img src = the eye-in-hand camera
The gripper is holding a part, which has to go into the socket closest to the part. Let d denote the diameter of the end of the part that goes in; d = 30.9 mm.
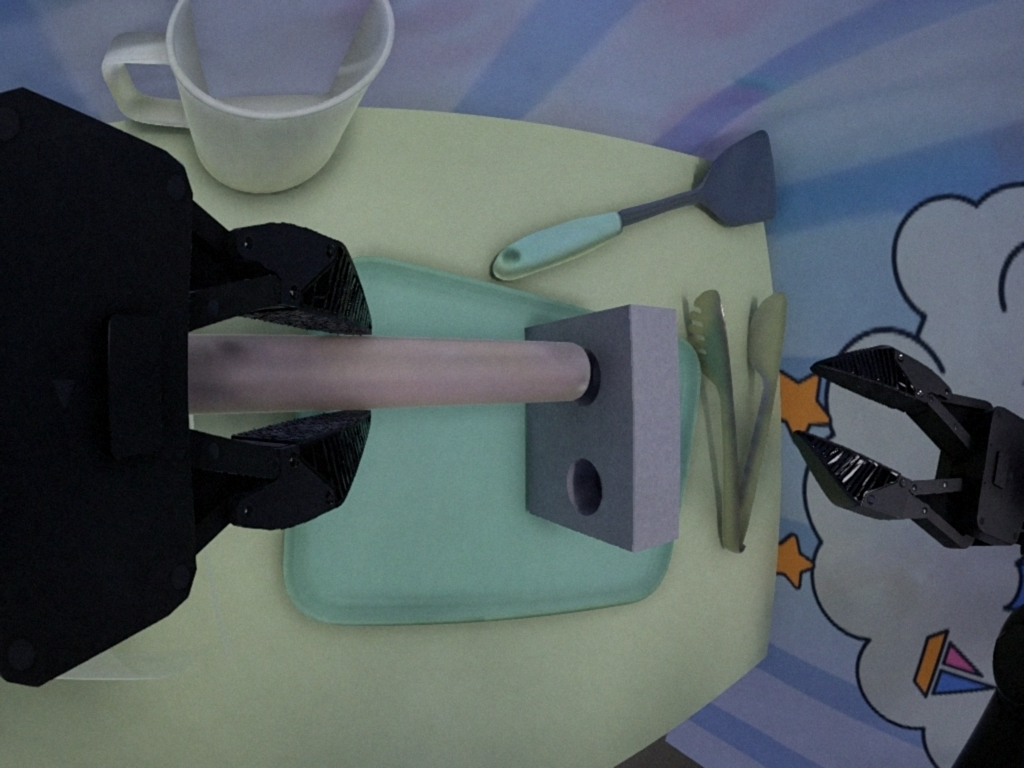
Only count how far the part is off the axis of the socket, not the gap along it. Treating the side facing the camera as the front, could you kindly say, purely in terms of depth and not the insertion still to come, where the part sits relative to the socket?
In front of it
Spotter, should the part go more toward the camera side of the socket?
No
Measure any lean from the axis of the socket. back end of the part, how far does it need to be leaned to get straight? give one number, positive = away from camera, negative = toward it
+4°
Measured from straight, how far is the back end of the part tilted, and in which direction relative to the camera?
4°, toward the camera
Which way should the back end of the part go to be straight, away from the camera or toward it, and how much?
Away from the camera, 4 degrees.
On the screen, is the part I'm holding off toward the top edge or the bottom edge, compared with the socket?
top
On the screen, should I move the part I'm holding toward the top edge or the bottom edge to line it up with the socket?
bottom
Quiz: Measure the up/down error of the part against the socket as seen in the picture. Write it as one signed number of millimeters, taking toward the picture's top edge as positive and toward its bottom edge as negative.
+3 mm
